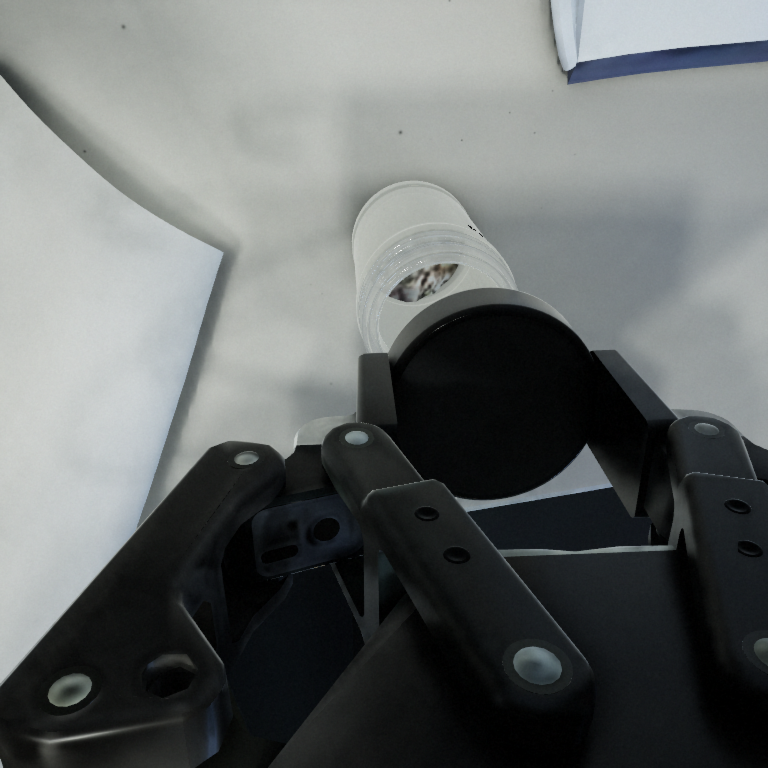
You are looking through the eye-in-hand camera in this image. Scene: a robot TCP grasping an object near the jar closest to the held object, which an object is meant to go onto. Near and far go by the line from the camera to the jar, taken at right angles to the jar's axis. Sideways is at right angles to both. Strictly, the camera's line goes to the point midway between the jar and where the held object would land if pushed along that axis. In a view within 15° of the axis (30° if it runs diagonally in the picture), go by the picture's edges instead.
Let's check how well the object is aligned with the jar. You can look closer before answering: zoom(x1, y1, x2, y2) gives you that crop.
zoom(220, 170, 570, 520)
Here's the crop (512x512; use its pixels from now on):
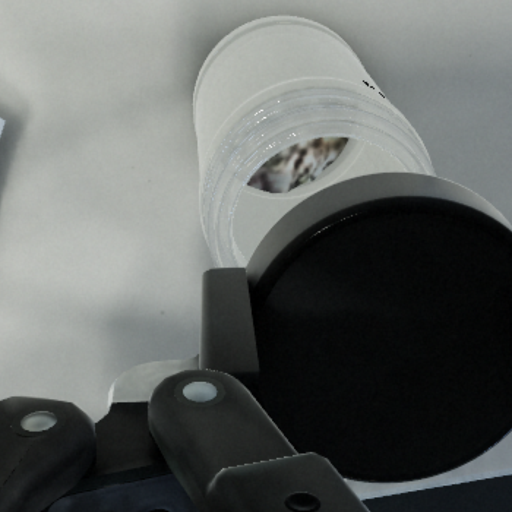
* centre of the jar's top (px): (329,233)
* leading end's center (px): (384,316)
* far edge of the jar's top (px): (367,327)
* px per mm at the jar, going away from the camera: 4.9
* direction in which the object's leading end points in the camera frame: [-0.05, -0.42, 0.91]
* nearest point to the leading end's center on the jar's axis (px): (352,295)
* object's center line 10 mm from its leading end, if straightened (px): (396,343)
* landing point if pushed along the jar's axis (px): (357,252)
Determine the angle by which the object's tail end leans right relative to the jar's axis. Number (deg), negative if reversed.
-0.5
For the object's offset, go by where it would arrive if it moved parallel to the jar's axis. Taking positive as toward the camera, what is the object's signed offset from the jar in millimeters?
-6 mm
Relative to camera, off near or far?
Far
